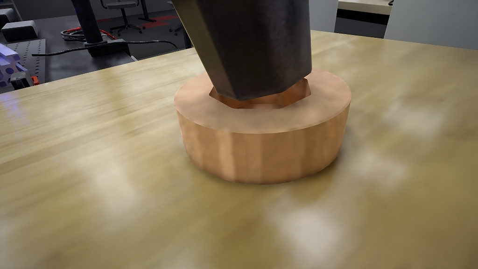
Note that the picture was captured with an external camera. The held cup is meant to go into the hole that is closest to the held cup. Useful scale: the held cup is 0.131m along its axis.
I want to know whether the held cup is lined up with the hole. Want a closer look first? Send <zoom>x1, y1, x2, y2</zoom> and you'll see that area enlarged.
<zoom>180, 0, 410, 230</zoom>
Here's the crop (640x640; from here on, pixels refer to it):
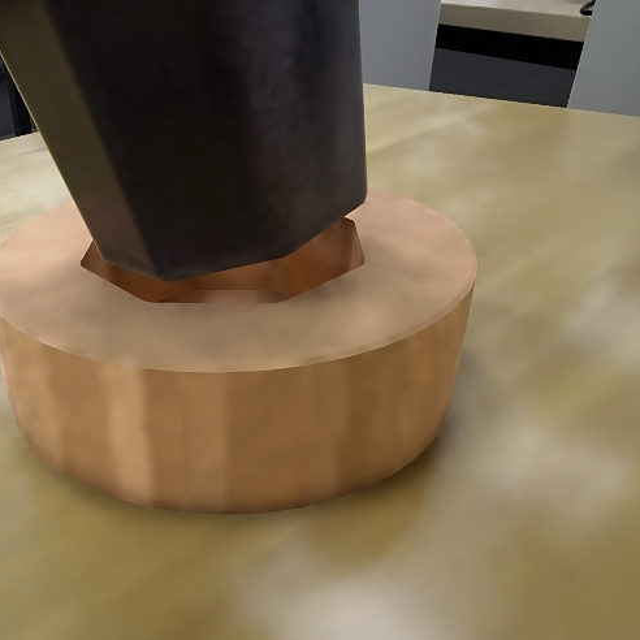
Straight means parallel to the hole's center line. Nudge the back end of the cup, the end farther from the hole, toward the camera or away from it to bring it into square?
Away from it
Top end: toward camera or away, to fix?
away
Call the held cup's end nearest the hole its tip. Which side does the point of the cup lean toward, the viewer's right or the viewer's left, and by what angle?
The viewer's right, 13°
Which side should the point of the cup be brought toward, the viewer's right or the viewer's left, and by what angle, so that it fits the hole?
The viewer's left, 13°
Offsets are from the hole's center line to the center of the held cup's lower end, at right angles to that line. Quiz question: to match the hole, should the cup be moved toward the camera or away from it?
Away from it
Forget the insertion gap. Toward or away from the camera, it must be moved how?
Away from the camera
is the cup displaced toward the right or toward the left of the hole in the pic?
toward the right
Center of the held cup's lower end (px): [231, 213]
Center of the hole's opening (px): [221, 241]
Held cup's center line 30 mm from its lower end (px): [189, 53]
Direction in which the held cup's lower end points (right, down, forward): [0.29, 0.78, 0.55]
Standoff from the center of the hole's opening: 7.8 mm
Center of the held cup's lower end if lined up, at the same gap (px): [221, 205]
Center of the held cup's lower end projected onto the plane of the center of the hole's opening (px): [232, 250]
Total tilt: 14 degrees
